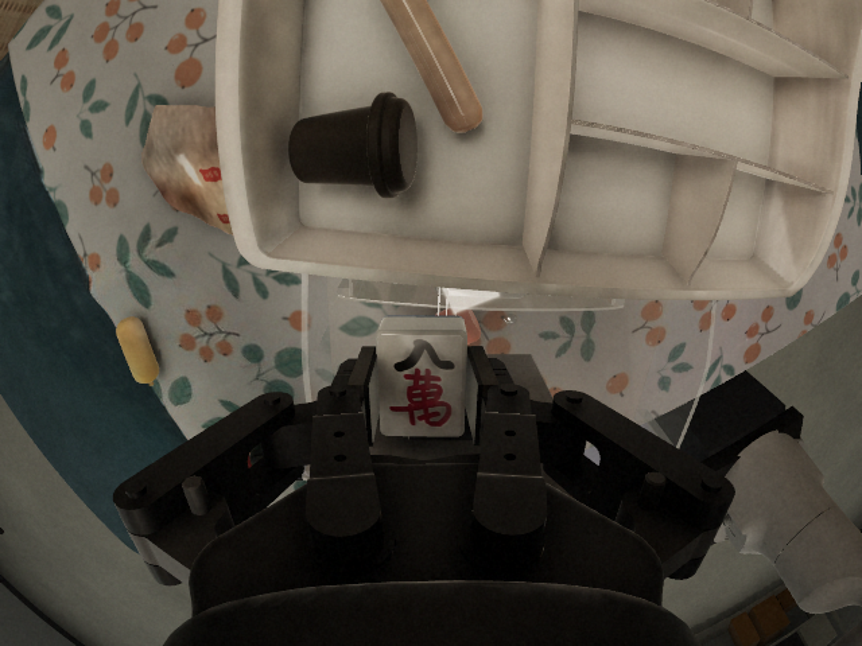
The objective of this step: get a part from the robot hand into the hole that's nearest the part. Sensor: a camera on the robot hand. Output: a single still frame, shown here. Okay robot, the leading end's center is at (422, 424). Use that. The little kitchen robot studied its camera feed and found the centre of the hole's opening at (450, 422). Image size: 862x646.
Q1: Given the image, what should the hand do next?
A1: Tilt the part's back end 7° toward the viewer, pivoting on its leading end. Twist it 2° anticlockwise, as seen from its back end. Shift the part 11.3 mm to the right and 5.5 mm away from the viewer. Then slide it straight in.

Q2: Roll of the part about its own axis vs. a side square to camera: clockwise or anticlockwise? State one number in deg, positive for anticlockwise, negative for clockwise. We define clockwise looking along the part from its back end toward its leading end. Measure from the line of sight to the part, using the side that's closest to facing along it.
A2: -2
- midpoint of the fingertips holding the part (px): (422, 376)
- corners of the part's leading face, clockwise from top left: (386, 411), (460, 411), (463, 438), (380, 437)
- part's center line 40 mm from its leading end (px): (422, 329)
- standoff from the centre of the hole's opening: 2.6 mm
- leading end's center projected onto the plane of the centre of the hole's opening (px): (422, 429)
